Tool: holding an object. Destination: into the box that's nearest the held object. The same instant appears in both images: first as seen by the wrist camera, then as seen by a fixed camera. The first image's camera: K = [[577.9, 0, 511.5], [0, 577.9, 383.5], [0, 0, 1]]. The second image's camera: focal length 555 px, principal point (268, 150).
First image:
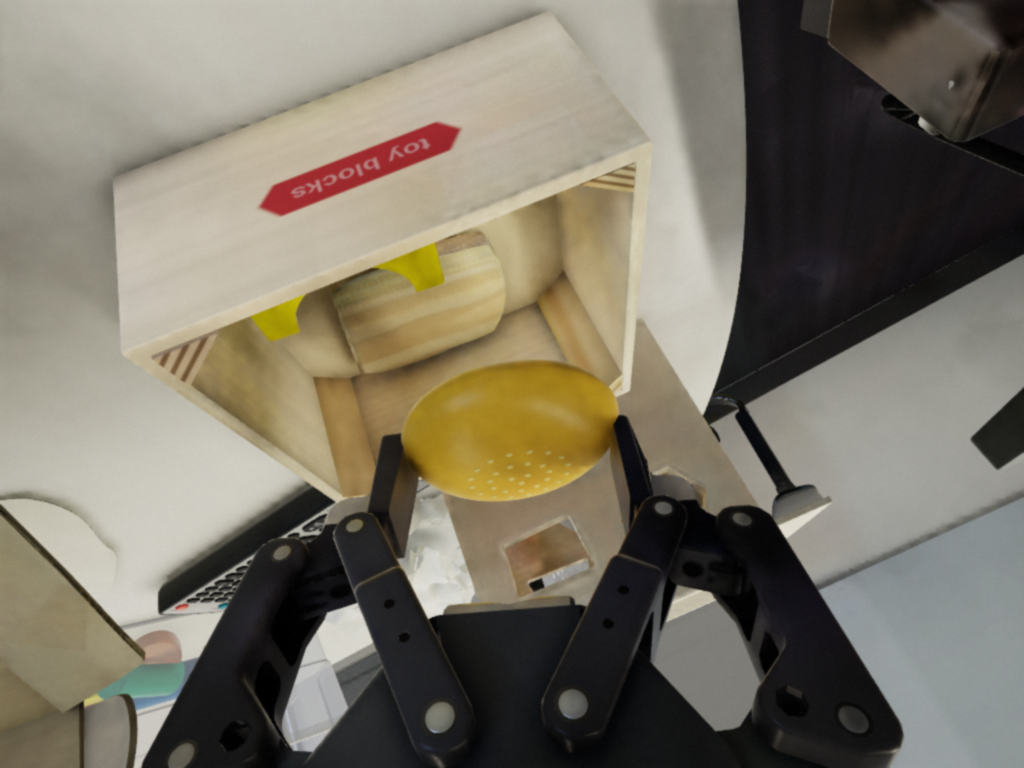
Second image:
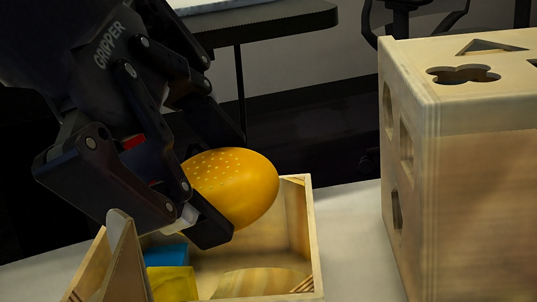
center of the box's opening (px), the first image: (456, 378)
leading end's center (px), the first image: (509, 421)
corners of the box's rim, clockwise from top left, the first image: (147, 356), (636, 161), (622, 390), (352, 503)
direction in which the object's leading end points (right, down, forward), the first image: [-0.16, -0.81, 0.56]
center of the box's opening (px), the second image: (203, 232)
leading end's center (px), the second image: (221, 197)
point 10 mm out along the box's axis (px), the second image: (200, 217)
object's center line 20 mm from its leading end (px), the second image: (212, 170)
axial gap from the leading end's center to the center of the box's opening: 16.2 mm
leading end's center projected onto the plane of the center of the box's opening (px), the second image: (224, 220)
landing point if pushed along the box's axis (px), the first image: (492, 382)
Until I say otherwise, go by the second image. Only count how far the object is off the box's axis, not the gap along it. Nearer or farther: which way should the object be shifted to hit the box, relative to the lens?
Nearer
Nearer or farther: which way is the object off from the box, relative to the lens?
Farther
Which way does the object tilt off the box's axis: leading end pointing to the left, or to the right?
right
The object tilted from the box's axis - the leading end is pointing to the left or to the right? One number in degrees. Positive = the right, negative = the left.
8
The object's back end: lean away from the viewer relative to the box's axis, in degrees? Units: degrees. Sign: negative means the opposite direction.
-10
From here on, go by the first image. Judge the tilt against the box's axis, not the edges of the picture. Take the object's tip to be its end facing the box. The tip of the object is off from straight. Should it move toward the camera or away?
toward
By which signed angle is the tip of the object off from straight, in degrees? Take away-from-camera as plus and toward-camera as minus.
+6°
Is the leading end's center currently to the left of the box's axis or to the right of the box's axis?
right
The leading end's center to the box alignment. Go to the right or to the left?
left
